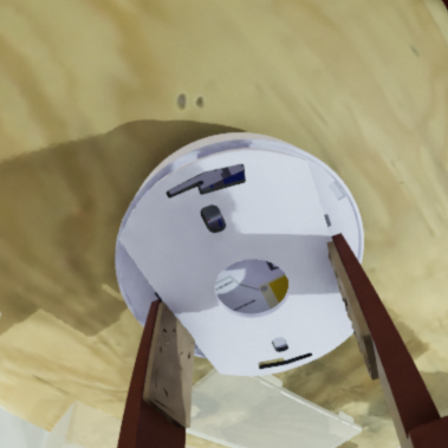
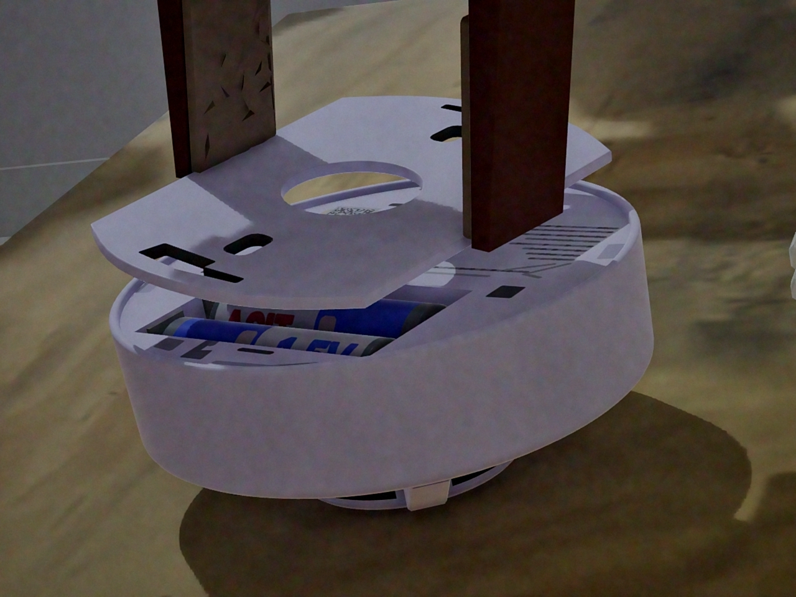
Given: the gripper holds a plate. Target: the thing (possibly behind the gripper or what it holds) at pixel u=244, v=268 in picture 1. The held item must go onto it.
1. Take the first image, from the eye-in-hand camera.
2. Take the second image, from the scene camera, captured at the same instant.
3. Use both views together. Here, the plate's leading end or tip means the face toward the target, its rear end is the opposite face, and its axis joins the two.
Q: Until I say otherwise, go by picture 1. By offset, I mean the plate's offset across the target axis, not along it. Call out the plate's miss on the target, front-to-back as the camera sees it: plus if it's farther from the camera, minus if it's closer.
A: -0.8 mm
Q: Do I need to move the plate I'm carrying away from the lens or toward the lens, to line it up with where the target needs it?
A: I need to move it away from the lens.
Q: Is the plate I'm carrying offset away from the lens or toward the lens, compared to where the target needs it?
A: It's offset toward the lens.
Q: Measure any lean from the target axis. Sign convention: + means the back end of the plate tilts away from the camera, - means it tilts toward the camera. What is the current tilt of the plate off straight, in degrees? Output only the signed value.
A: +2
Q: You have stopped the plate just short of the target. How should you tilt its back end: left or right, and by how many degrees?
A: Right, 9°
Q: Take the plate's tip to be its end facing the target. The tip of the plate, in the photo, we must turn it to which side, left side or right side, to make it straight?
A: left
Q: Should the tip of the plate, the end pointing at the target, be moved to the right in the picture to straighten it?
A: No
